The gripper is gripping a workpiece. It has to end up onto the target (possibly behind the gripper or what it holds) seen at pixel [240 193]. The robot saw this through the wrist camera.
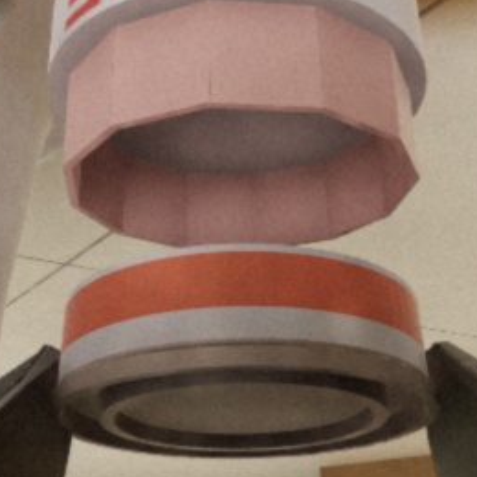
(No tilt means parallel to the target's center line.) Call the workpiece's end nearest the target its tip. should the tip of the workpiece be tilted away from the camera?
no
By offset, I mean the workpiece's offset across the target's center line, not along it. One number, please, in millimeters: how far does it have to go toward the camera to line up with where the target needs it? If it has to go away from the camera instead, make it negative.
+23.9 mm
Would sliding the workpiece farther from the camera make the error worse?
Yes
